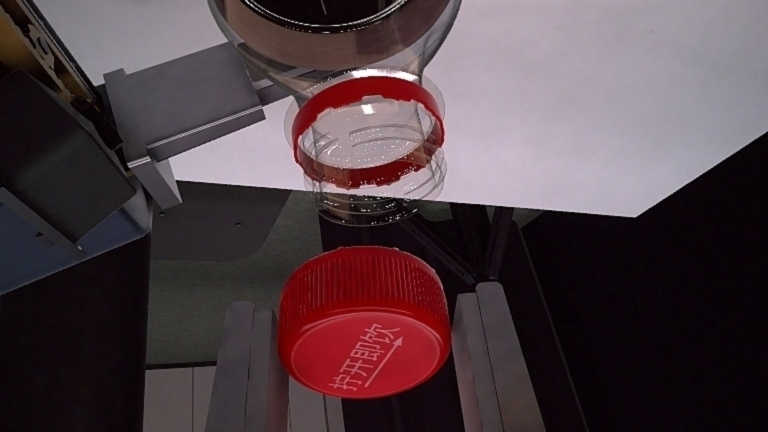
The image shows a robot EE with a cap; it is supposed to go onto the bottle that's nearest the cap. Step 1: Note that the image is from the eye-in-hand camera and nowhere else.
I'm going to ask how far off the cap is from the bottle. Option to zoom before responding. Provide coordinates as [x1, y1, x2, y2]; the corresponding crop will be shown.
[190, 20, 550, 380]
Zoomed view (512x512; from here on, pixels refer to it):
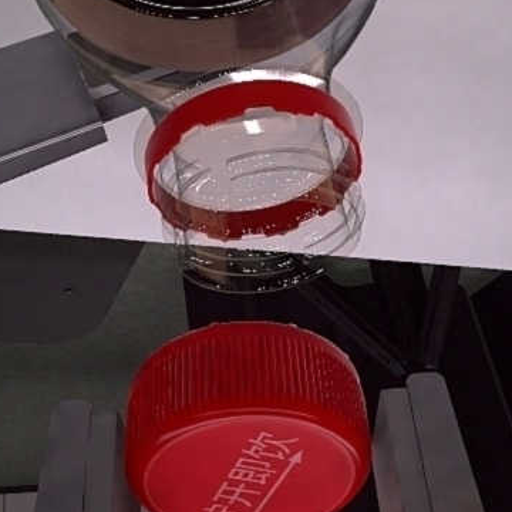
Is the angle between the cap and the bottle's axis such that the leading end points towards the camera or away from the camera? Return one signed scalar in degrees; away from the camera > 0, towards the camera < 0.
19
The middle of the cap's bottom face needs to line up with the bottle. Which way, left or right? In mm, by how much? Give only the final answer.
6 mm right
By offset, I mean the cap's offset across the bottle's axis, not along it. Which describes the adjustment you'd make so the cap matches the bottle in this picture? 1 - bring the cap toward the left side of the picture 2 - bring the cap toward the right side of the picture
2
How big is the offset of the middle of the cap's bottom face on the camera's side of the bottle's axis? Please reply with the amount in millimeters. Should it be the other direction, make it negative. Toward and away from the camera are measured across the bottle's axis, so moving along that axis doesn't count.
-7
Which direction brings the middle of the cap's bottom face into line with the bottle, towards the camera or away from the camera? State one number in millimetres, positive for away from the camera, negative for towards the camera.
-7
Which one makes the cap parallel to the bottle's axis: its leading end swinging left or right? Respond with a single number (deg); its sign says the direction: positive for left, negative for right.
4
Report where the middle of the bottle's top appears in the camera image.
(269, 249)
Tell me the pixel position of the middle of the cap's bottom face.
(245, 398)
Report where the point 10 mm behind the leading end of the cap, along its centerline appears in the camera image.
(249, 464)
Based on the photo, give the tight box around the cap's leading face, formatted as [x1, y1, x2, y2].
[130, 318, 359, 463]
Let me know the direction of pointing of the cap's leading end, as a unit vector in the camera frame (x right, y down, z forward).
[-0.07, -0.68, 0.73]
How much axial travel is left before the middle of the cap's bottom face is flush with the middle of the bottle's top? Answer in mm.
17 mm
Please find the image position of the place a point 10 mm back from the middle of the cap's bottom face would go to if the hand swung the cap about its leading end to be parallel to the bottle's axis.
(257, 474)
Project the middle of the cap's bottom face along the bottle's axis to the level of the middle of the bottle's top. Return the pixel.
(227, 283)
